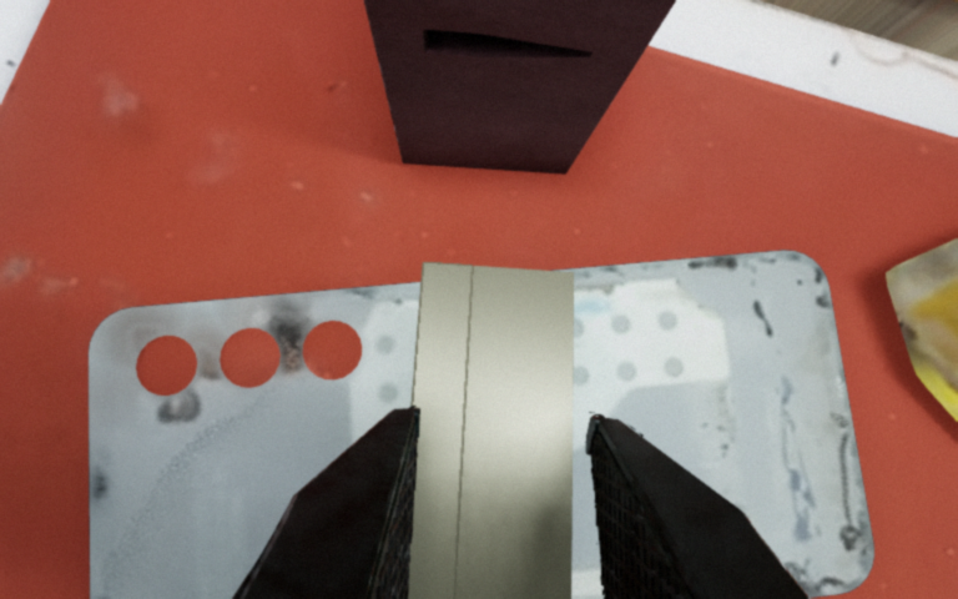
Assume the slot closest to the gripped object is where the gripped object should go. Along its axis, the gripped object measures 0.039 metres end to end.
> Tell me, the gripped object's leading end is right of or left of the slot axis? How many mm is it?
0.0 mm
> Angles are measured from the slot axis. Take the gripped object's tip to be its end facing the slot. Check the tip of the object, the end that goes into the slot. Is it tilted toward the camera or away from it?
Away from it
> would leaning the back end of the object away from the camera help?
yes
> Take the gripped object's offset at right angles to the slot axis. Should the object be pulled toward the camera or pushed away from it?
pushed
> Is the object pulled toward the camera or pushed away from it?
pulled
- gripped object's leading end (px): (498, 267)
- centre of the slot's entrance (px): (508, 48)
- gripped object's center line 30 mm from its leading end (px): (487, 518)
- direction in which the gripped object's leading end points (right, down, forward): [0.05, -0.97, 0.23]
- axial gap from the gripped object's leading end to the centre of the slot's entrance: 31.1 mm
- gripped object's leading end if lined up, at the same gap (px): (499, 269)
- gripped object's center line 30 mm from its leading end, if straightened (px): (488, 511)
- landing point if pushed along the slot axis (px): (508, 40)
